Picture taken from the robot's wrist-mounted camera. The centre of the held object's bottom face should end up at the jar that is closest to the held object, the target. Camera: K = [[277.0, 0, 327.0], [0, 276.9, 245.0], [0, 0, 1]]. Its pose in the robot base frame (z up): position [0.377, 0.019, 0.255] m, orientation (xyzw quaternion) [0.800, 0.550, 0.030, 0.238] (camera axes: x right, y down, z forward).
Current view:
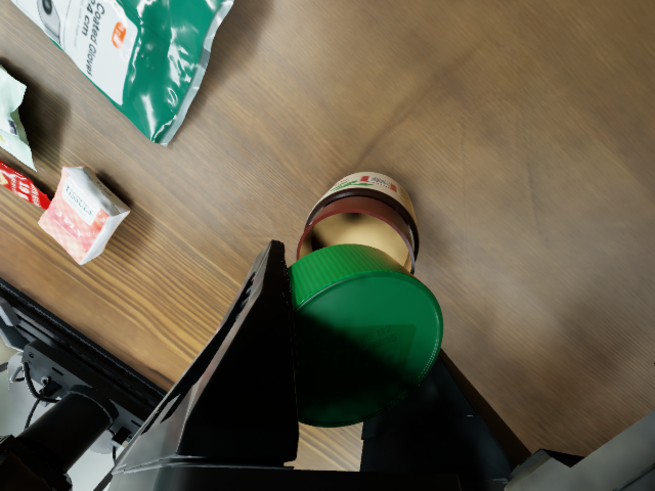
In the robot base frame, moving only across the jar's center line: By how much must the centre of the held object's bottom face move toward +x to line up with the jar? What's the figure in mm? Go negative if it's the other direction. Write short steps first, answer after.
Move to the right ≈ -0.6 mm, along [0.57, 0.82, 0.00]
Move away from the viewer ≈ -10.6 mm, along [0.82, -0.57, 0.00]
x: -0.6 × 0.57 + -10.6 × 0.82 = -9.0 mm
Answer: -9.0
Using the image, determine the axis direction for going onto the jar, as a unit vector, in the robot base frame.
[0.00, 0.00, -1.00]
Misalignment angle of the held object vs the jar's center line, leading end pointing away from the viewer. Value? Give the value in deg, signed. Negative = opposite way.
10
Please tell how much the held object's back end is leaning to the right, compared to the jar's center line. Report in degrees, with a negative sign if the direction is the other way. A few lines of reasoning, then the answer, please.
Leading end at x=340, y=317
20 mm back along its center line: x=357, y=349
If it were straight, that would be at x=330, y=353
The difference has a component of 25.3 px to the right
At about 2.78 px/mm, that's 25.3 / 2.78 = 9.1 mm
Its back end leans asin(9.1 / 20) = 27° that way, so its leading end points to the left
Answer: 27
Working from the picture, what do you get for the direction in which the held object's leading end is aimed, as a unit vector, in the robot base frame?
[-0.13, -0.46, -0.88]
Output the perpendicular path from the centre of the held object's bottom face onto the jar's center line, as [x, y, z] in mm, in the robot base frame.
[-9.1, 5.6, 0.0]
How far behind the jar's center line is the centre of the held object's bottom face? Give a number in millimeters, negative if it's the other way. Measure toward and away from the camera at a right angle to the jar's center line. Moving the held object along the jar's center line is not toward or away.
10.6
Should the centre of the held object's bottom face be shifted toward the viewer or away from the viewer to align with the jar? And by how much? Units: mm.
Toward, 10.6 mm
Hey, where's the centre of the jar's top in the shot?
x=352, y=266
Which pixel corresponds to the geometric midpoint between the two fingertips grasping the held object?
x=338, y=281
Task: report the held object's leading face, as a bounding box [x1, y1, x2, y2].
[259, 243, 410, 380]
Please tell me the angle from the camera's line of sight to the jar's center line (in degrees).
30°
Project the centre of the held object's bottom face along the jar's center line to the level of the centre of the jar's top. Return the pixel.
x=349, y=283
